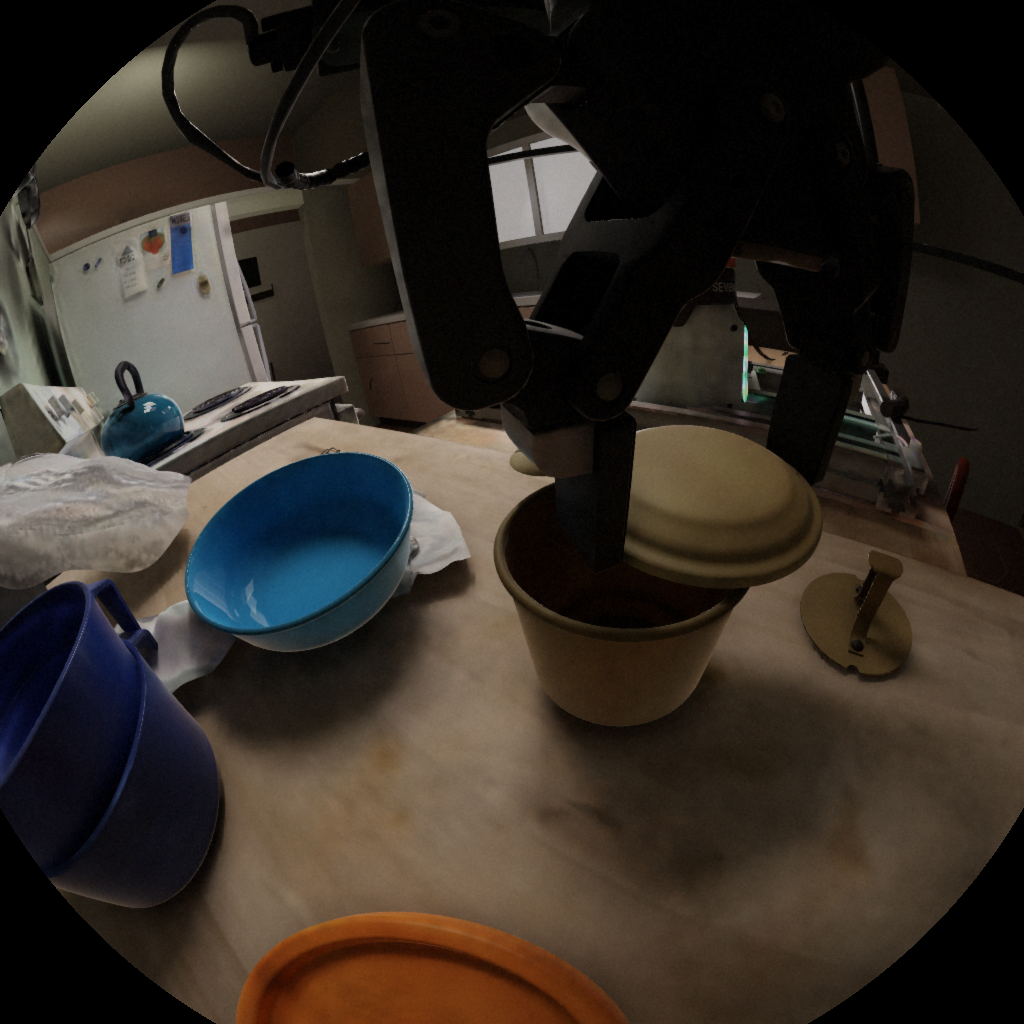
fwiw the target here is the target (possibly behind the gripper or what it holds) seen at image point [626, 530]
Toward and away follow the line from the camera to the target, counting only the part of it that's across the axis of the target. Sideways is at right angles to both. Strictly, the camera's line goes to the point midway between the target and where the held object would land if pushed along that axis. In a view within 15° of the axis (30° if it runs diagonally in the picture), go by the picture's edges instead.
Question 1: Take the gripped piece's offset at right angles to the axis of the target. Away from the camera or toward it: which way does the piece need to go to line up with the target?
toward

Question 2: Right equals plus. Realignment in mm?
-19.4 mm

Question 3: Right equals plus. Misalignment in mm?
19.4 mm

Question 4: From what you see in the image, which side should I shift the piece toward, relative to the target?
The left

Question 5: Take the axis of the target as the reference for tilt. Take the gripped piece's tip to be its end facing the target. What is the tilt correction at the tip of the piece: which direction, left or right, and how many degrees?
Right, 2°

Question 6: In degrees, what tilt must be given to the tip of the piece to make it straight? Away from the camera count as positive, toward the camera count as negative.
-3°
